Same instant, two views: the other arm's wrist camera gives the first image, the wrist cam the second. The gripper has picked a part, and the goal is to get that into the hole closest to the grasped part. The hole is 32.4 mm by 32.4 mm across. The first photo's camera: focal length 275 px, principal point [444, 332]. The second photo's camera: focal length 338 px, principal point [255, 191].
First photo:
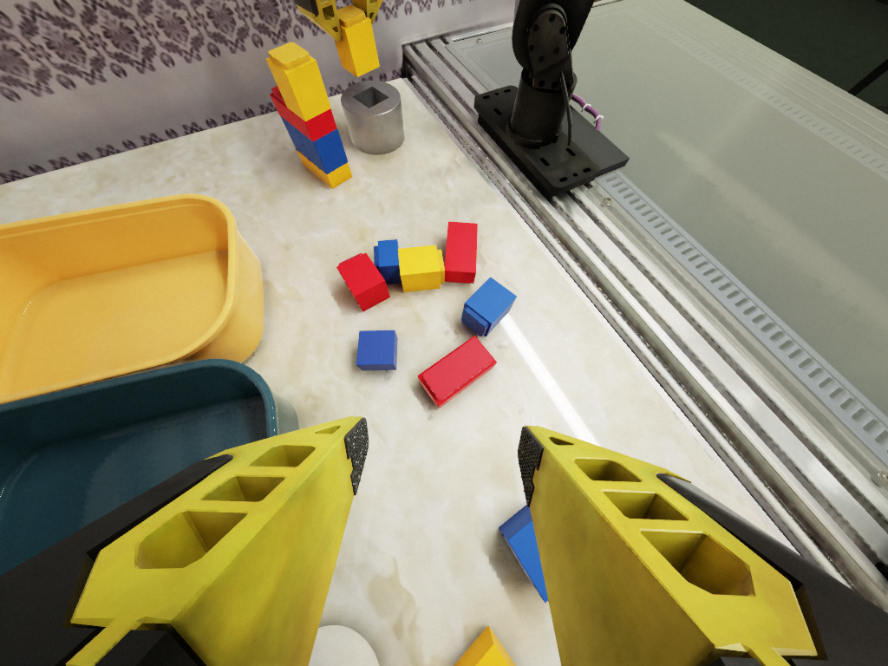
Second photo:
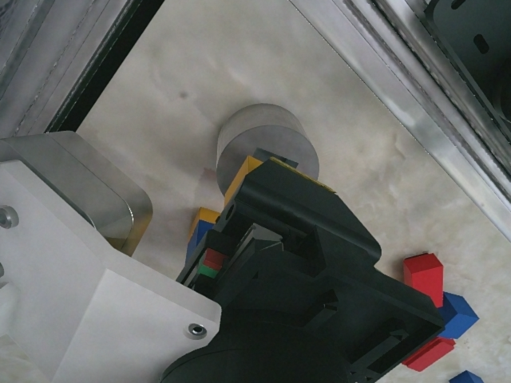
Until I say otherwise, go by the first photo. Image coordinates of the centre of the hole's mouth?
[370, 97]

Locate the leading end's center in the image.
[360, 66]

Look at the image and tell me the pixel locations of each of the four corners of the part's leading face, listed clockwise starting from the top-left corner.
[342, 67], [364, 56], [379, 66], [357, 77]

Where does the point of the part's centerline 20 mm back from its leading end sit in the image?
[355, 43]

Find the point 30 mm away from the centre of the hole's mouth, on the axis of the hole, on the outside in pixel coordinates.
[364, 66]

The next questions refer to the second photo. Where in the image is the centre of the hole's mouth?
[268, 174]

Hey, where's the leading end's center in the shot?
[258, 185]

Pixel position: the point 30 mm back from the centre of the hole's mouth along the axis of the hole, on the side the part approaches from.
[273, 197]

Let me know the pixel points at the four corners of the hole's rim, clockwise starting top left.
[257, 147], [299, 163], [278, 199], [238, 185]

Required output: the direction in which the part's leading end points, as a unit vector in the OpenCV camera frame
[-0.02, -0.53, 0.85]

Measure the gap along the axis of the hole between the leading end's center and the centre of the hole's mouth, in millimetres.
25.4

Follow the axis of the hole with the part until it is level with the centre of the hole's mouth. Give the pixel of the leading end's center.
[255, 167]

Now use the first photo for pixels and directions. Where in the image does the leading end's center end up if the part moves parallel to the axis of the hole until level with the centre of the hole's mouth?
[366, 92]

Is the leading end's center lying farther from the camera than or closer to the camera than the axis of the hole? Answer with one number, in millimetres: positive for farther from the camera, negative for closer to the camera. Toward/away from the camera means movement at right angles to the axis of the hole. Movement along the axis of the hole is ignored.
10.1

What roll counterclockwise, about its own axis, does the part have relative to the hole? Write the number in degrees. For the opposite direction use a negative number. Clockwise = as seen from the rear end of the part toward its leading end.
-4.5

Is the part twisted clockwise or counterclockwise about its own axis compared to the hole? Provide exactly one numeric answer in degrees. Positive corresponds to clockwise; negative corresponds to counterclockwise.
4.5

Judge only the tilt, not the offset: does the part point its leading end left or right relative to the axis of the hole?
Right

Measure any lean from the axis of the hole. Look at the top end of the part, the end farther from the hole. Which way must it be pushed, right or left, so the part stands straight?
Right

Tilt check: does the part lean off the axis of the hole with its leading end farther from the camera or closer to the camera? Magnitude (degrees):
1.3° closer

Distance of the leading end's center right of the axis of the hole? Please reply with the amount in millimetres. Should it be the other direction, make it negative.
-4.4
